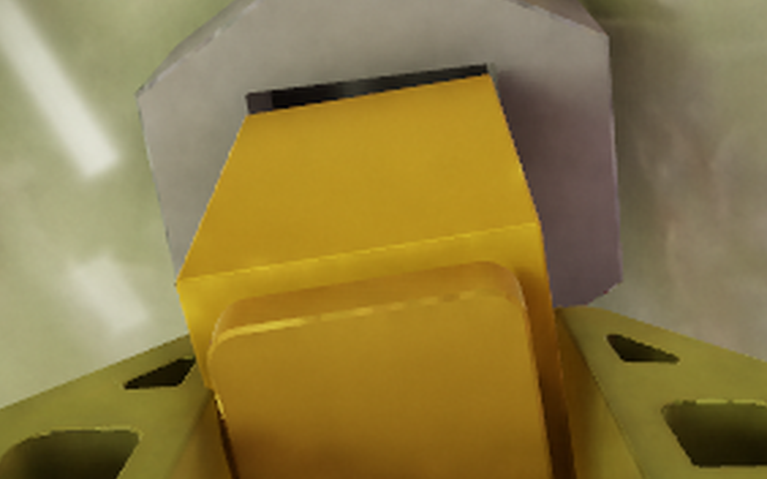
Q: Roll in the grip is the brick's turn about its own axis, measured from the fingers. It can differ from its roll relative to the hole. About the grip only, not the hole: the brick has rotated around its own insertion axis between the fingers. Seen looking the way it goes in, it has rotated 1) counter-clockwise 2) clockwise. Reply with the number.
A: 1
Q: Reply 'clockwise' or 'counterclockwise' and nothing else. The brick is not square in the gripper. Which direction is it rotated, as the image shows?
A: counterclockwise
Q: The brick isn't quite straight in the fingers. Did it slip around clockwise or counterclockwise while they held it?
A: It slipped around counterclockwise, 7 degrees.
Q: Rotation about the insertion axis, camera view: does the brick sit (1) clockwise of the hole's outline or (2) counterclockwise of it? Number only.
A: 2
